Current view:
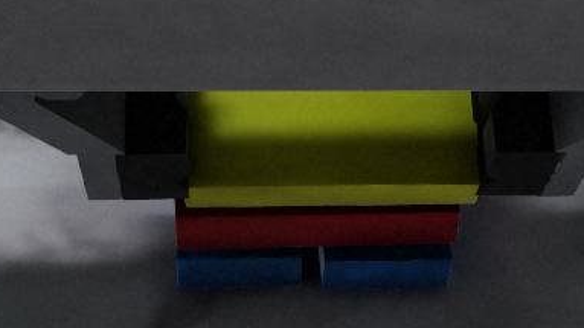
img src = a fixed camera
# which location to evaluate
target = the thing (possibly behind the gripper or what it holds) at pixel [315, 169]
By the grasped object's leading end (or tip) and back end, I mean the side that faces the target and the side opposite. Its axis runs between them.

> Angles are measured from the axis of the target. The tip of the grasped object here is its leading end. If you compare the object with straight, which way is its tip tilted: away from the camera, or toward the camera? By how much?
Away from the camera, 19 degrees
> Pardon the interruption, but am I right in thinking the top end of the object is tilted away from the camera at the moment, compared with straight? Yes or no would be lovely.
No
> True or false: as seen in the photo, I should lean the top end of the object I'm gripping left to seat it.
True
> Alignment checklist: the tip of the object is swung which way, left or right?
left
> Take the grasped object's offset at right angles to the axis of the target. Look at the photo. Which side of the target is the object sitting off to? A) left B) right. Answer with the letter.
B
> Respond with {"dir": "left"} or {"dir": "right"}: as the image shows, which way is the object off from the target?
{"dir": "right"}
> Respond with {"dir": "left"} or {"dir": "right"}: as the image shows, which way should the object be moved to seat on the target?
{"dir": "left"}
